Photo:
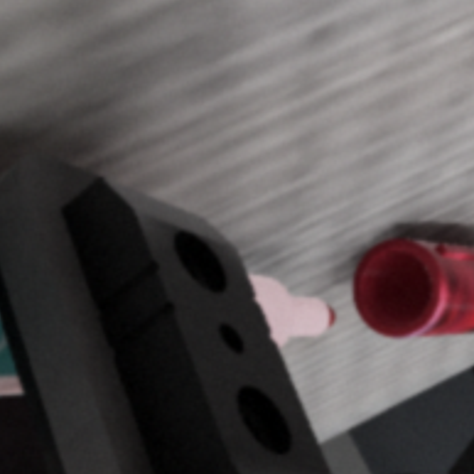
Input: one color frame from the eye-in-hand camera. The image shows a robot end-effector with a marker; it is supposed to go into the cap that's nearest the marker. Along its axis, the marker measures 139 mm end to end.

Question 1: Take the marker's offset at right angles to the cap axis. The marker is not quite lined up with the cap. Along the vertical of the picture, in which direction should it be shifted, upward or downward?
Upward
